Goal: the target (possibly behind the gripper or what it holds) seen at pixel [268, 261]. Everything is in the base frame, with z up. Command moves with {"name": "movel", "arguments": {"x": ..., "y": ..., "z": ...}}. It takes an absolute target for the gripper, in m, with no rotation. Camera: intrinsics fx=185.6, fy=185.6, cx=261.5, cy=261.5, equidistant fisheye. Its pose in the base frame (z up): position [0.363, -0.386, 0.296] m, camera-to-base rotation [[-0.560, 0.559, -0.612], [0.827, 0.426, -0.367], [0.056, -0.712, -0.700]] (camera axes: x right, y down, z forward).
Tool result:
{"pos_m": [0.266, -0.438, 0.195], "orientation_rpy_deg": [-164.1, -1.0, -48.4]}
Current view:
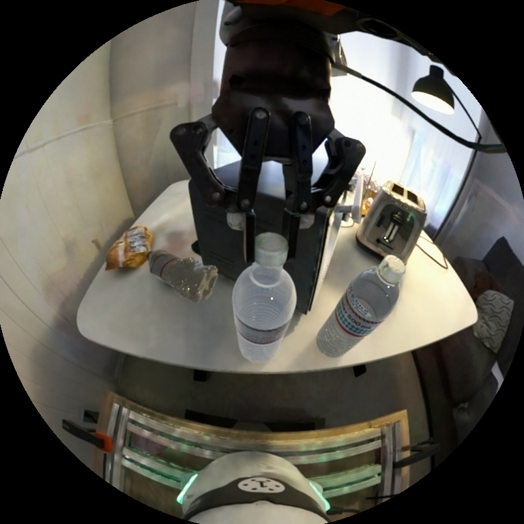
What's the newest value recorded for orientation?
[-164.1, -1.0, -48.4]
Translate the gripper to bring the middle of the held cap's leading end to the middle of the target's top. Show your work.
Now at [0.266, -0.438, 0.195]
Move by [0.004, 0.001, -0.003]
x: 0.266 + 0.004 = 0.270
y: -0.438 + 0.001 = -0.437
z: 0.195 - 0.003 = 0.192
Answer: {"name": "movel", "arguments": {"x": 0.270, "y": -0.437, "z": 0.192}}
